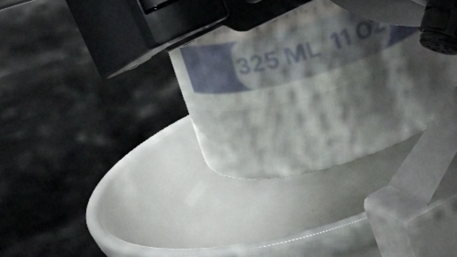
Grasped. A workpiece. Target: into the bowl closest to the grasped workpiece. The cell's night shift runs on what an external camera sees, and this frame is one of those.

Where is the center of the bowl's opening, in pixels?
[307, 141]
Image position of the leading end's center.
[336, 123]
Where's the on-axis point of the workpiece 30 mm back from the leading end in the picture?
[307, 30]
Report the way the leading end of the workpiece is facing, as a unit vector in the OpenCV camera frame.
[0.30, 0.91, 0.28]
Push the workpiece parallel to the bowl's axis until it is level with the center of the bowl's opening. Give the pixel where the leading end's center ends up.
[340, 134]
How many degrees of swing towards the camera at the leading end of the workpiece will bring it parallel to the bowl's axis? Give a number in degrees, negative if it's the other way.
-2
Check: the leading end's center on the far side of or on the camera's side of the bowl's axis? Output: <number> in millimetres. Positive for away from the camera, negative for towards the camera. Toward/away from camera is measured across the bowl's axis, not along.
-3.2
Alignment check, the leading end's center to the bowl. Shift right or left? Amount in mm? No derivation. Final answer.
Left, 9.9 mm
